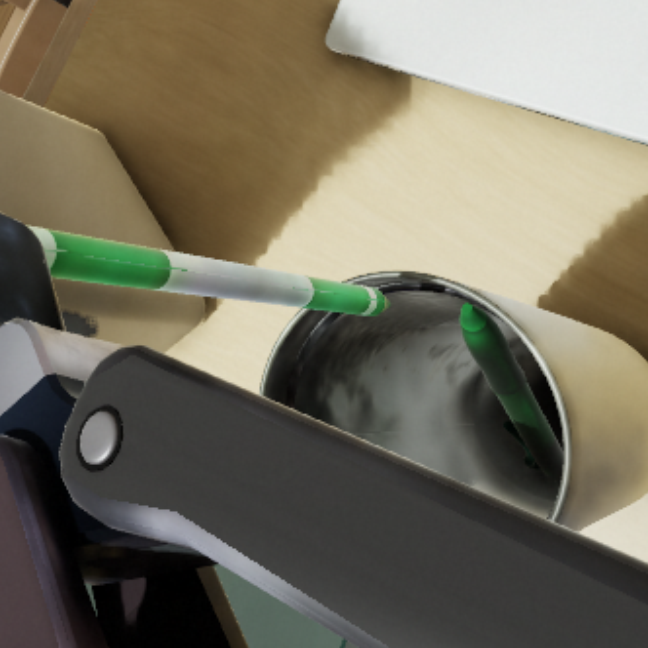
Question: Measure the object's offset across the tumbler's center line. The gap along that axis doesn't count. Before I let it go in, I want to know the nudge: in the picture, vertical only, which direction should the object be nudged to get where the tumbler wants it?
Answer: Down

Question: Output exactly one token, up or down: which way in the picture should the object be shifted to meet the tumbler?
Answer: down

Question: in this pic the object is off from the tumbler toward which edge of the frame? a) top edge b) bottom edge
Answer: a

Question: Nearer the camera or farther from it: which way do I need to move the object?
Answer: Nearer the camera.

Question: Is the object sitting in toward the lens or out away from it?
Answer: out
